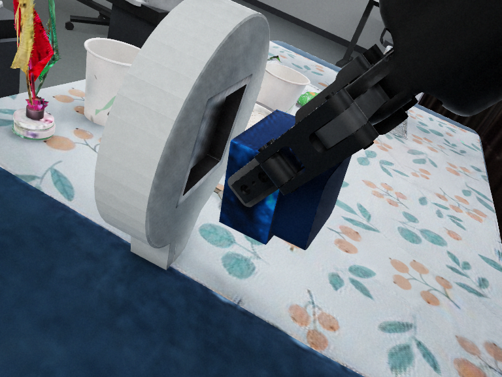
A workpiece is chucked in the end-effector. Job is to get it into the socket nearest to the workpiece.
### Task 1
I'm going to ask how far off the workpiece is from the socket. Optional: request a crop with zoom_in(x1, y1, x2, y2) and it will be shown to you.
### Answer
zoom_in(140, 0, 400, 260)
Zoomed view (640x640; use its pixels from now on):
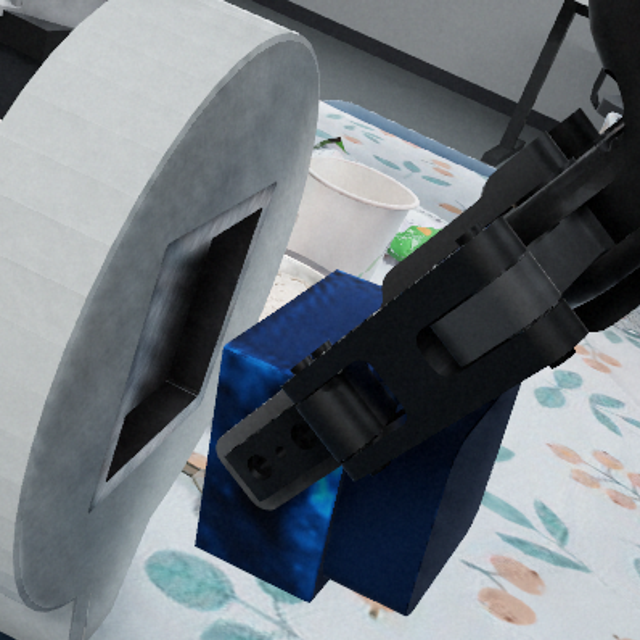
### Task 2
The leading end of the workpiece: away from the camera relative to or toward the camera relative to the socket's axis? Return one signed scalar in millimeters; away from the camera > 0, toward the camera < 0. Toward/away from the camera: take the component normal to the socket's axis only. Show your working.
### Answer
Leading end at (267, 405), socket at (187, 339)
Gap along the axis ≈ 27.0 mm
Pushed straight in, it lands at (183, 364)
Its miss has a component of 6.6 px away from the camera
Scale that way ≈ 0.88 px/mm
Offset = 6.6 / 0.88 = 7.5 mm
=> +7.5
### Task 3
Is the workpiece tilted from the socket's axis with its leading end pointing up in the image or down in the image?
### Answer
Down
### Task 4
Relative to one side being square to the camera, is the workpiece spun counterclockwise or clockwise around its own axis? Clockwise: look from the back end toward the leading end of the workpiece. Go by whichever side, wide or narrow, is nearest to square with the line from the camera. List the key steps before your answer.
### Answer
Across its leading end, its midline runs from (251, 495) to (285, 303)
Square to the camera, that would run from (223, 508) to (312, 300)
So it's rolled about 34° counterclockwise
=> Counterclockwise
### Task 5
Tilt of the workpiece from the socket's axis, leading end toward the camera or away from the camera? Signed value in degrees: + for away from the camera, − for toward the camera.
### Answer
+12
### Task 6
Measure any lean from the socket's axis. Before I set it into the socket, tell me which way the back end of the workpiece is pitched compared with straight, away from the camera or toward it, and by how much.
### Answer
Toward the camera by 12°
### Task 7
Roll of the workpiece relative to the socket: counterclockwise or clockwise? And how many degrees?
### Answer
Counterclockwise, 6 deg
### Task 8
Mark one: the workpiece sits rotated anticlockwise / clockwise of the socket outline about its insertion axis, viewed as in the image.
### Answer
anticlockwise
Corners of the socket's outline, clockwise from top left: (171, 263), (263, 206), (198, 395), (104, 484)
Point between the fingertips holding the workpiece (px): (311, 415)
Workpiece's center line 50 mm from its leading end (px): (430, 475)
